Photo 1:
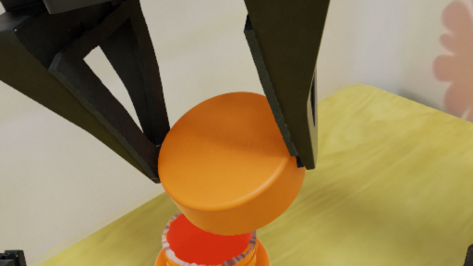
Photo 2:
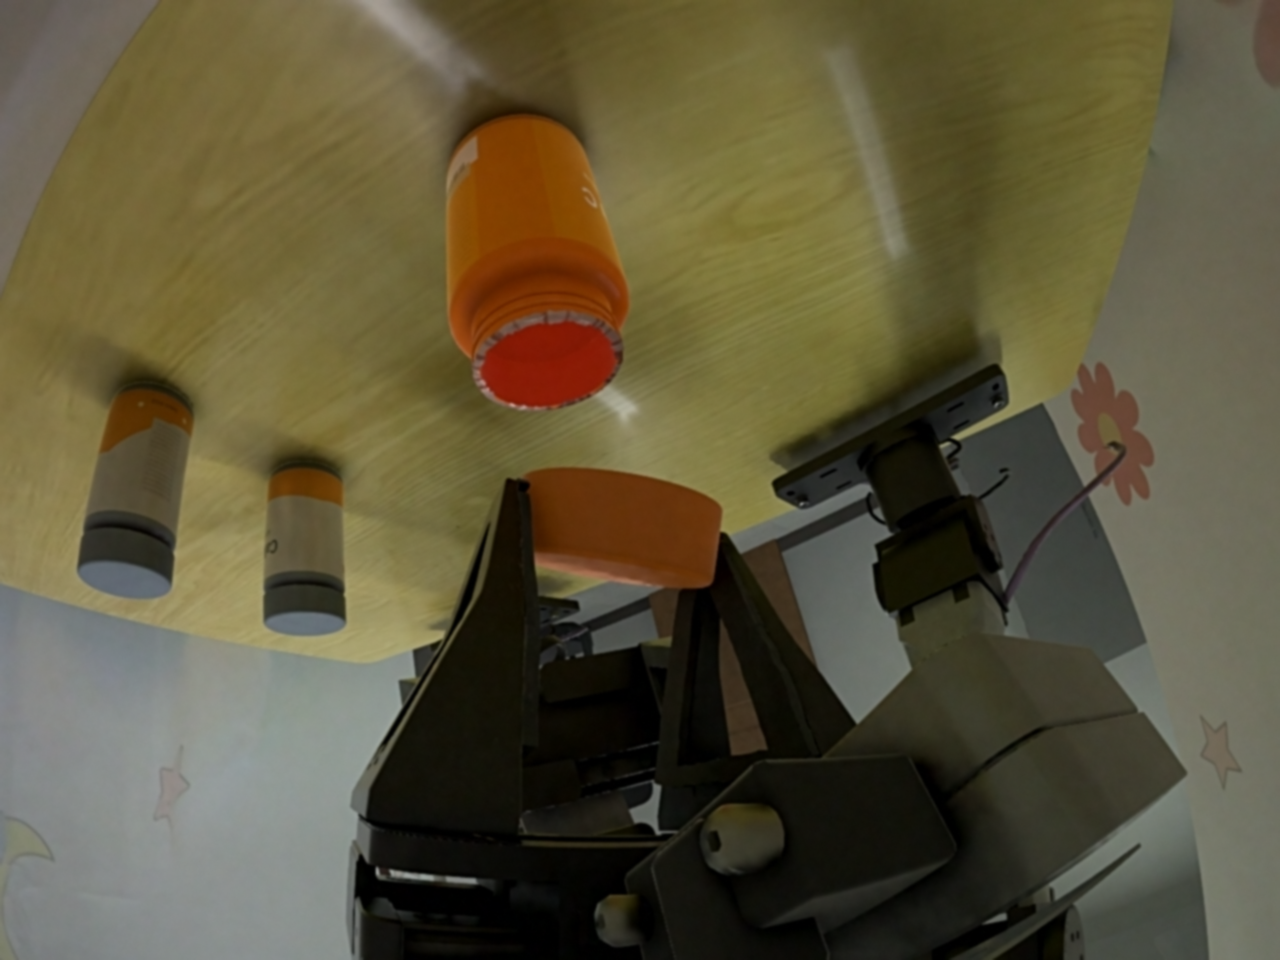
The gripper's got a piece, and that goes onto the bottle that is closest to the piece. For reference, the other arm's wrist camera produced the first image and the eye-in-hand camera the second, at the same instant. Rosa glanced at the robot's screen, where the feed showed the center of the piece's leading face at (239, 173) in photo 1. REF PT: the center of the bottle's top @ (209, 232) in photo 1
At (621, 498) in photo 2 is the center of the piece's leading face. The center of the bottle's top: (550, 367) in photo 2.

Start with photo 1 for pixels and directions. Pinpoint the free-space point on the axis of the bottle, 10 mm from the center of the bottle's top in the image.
(208, 215)

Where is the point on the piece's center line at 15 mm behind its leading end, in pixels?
(225, 150)

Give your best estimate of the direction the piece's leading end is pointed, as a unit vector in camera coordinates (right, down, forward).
[0.32, 0.59, 0.74]

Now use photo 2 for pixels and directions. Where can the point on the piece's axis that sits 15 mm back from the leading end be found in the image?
(611, 557)

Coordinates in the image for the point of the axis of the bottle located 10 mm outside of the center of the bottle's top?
(555, 397)

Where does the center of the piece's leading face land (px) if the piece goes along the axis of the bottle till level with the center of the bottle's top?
(594, 382)

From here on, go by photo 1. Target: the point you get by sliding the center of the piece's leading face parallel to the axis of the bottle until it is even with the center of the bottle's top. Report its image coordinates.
(242, 243)

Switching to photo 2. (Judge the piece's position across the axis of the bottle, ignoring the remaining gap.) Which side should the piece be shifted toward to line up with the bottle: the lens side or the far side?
the lens side

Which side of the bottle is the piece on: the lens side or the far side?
the far side

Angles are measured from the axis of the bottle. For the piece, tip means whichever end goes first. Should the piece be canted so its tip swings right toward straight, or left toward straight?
Left

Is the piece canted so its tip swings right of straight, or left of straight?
Right

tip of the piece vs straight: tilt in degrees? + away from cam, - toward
-12°

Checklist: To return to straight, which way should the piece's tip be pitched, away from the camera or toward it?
The tip should be pitched 12° away from the camera.

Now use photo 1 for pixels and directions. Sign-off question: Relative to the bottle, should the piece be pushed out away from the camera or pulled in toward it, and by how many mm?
Out away from the camera, 7 mm

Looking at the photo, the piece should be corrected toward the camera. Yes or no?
No

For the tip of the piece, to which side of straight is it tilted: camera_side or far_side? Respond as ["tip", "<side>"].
["tip", "far_side"]

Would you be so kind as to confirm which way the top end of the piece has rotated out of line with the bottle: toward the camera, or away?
Toward
